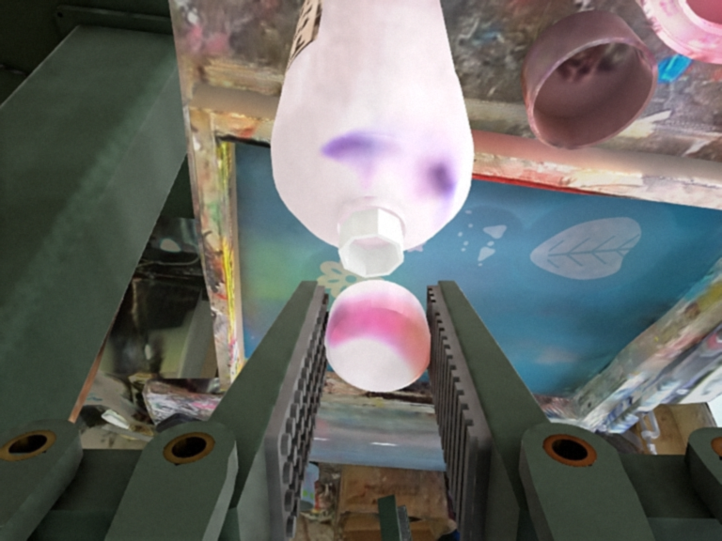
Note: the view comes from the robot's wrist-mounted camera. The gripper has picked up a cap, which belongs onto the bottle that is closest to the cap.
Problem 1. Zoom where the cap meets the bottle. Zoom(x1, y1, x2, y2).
zoom(230, 170, 560, 500)
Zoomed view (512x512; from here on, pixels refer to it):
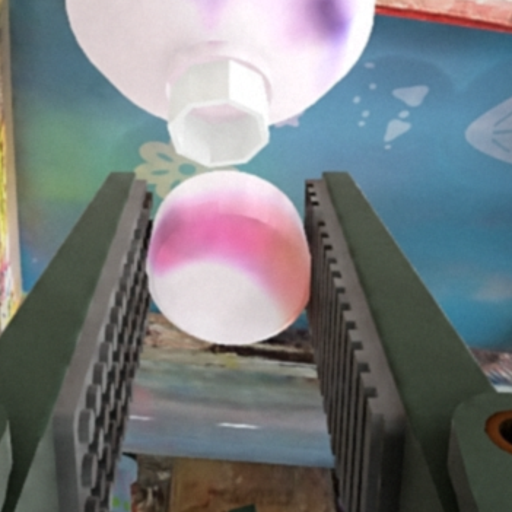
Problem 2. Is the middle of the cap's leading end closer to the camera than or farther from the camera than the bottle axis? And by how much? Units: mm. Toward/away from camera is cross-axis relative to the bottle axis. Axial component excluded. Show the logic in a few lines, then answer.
Leading end at (228, 239), bottle at (218, 134)
Gap along the axis ≈ 34.1 mm
Pushed straight on, it lands at (230, 105)
Its miss has a component of 29.0 px closer to the camera
Scale that way ≈ 3.23 px/mm
Offset = 29.0 / 3.23 = 9.0 mm
Final answer: 9.0 mm closer
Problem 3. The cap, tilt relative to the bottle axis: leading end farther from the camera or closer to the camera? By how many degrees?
30 deg farther
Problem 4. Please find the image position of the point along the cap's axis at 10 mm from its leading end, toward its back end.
(228, 264)
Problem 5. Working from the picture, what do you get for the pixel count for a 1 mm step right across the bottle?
4.6
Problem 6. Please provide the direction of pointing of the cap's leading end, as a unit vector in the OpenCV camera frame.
[0.03, -0.33, 0.94]
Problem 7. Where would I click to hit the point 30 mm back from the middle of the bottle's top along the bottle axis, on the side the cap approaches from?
(215, 248)
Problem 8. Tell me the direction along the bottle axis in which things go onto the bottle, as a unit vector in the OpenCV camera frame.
[0.03, -0.75, 0.66]
